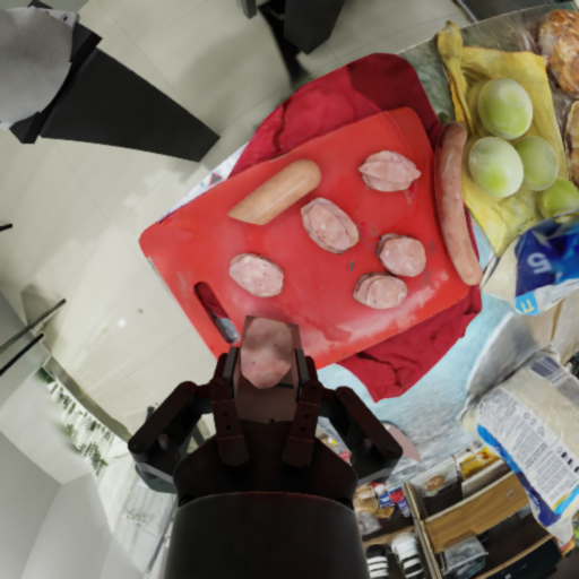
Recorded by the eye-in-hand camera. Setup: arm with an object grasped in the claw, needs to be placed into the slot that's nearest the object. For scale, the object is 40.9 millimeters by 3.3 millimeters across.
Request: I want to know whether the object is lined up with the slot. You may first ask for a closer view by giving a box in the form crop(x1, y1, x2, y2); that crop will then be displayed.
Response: crop(170, 290, 310, 430)
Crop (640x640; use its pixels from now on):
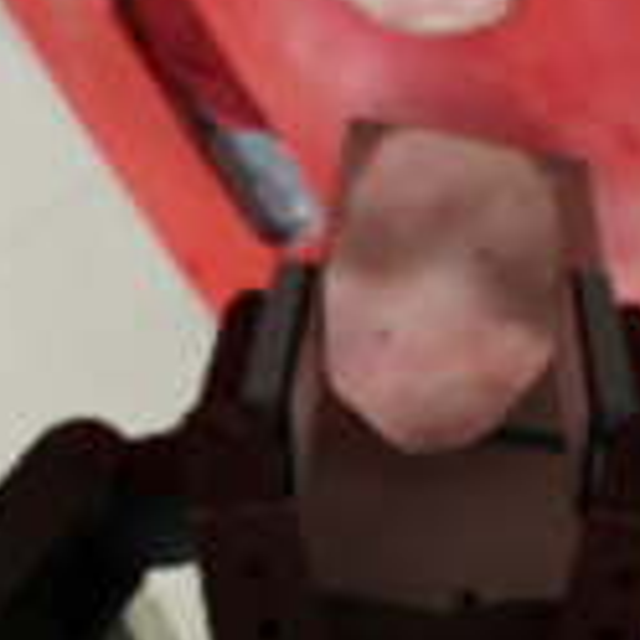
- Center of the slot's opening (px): [466, 429]
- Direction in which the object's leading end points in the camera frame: [0.00, 0.93, 0.38]
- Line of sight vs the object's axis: 48.0°
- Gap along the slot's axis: 0.4 cm
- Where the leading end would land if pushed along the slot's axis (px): [446, 462]
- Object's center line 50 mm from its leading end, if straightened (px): [512, 206]

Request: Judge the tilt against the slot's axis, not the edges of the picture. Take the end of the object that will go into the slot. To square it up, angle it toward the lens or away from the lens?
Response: Toward the lens

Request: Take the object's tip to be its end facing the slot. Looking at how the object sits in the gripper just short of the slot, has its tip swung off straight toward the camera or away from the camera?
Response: Its tip has swung 2.8° away from the camera.

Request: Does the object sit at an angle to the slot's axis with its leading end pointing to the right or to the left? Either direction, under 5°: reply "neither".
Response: Right

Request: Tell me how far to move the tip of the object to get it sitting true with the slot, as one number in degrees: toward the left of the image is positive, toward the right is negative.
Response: 12.7°

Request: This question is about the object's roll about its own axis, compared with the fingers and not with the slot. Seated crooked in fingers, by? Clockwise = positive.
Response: -19.4°

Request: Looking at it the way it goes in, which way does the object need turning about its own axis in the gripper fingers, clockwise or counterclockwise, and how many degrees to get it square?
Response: 19.4° clockwise

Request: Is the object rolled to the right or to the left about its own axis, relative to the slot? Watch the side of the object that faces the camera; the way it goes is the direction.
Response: Right

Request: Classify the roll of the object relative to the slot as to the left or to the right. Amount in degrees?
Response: Right, 20.1°

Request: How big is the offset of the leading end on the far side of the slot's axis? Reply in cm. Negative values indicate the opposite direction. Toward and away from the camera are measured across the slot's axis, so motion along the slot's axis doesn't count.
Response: -1.0

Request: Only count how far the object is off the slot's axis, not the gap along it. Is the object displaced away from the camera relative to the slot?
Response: No
